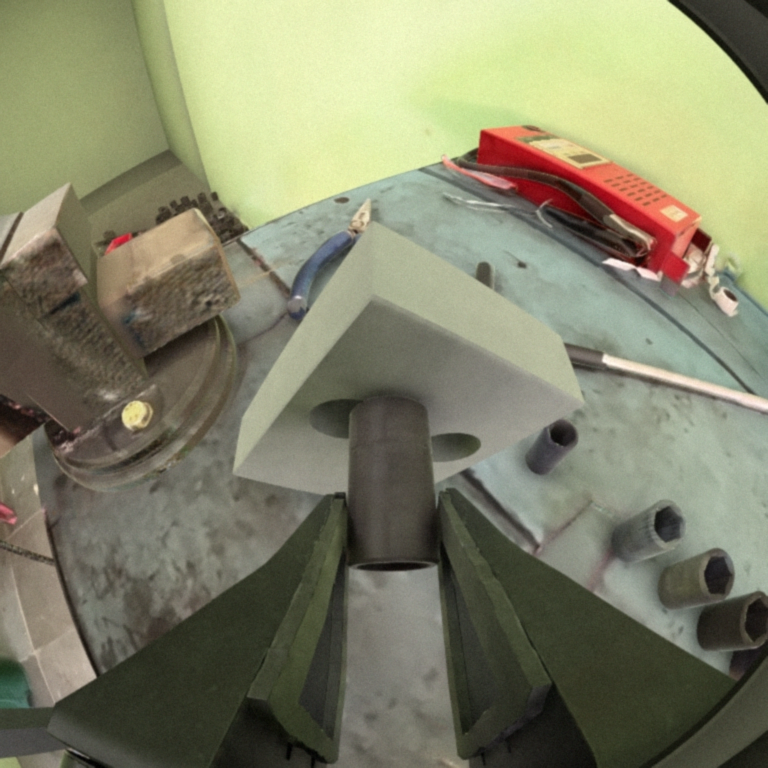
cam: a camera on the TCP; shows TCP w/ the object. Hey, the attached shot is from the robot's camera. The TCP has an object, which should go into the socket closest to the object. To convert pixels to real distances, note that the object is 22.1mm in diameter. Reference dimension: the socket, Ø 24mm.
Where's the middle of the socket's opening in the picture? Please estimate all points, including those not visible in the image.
(348,420)
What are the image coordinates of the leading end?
(389,414)
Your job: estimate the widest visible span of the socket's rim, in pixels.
81
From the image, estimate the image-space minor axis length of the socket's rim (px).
40
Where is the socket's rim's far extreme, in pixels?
(350,438)
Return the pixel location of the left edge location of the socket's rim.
(308,420)
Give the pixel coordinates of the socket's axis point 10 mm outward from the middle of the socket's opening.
(347,451)
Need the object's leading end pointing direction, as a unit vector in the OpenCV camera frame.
[-0.02, -0.82, 0.58]
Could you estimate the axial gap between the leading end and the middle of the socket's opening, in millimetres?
1.2
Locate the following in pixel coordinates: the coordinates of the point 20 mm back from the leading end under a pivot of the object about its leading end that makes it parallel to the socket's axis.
(391,481)
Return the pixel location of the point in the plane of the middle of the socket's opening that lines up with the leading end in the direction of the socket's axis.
(388,410)
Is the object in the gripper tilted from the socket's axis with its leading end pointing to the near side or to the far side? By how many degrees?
0 degrees
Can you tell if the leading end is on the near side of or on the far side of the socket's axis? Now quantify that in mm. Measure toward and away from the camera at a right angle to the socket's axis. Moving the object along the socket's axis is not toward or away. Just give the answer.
5.9 mm to the near side
